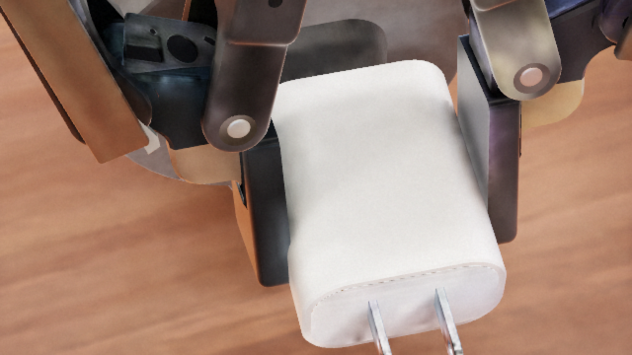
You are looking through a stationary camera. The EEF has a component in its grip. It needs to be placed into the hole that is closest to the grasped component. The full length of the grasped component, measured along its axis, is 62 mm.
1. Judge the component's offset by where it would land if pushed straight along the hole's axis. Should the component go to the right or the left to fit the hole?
It should go to the left.
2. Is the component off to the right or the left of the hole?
It's off to the right.
